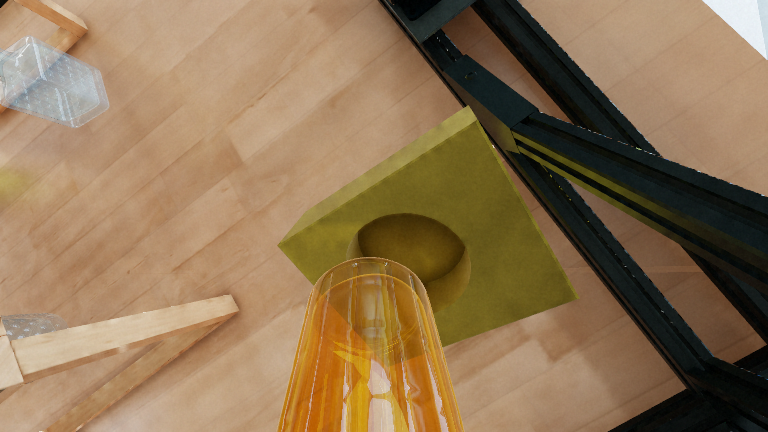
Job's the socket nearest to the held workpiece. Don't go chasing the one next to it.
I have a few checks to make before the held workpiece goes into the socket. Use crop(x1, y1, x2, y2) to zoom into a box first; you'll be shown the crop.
crop(170, 82, 520, 432)
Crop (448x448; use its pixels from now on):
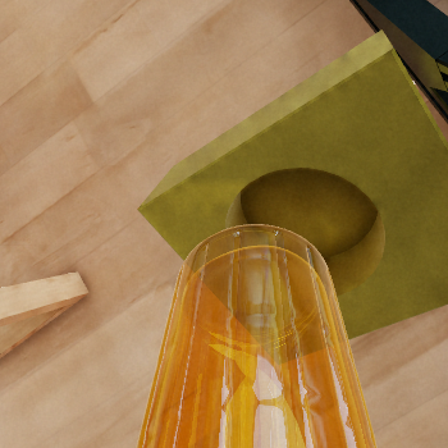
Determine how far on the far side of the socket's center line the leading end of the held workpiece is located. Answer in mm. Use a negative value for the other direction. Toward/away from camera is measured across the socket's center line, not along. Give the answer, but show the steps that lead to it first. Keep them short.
Leading end at x=254, y=283, socket at x=302, y=239
Gap along the axis ≈ 6.3 mm
Pushed straight in, it lands at x=257, y=273
Its miss has a component of 42.8 px farther from the camera
Scale that way ≈ 1.98 px/mm
Offset = 42.8 / 1.98 = 21.6 mm
Answer: 21.6
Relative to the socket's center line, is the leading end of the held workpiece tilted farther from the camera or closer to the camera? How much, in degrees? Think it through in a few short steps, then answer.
If it were straight, the held workpiece would be seen about 43° from end-on
It's seen about 41° from end-on
Its rear end leans 43 - 41 = 2° closer to the camera, so its leading end points farther from the camera
Answer: 2 deg farther
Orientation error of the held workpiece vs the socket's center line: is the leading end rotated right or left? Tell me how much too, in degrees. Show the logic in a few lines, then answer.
Leading end at x=254, y=283
50 mm back along its center line: x=256, y=402
If it were straight, that would be at x=222, y=402
The difference has a component of 33.6 px right
At about 3.45 px/mm, that's 33.6 / 3.45 = 9.7 mm
Its rear end leans asin(9.7 / 50) = 11° that way, so its leading end points left
Answer: 11 deg left
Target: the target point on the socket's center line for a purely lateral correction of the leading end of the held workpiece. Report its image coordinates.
x=301, y=249
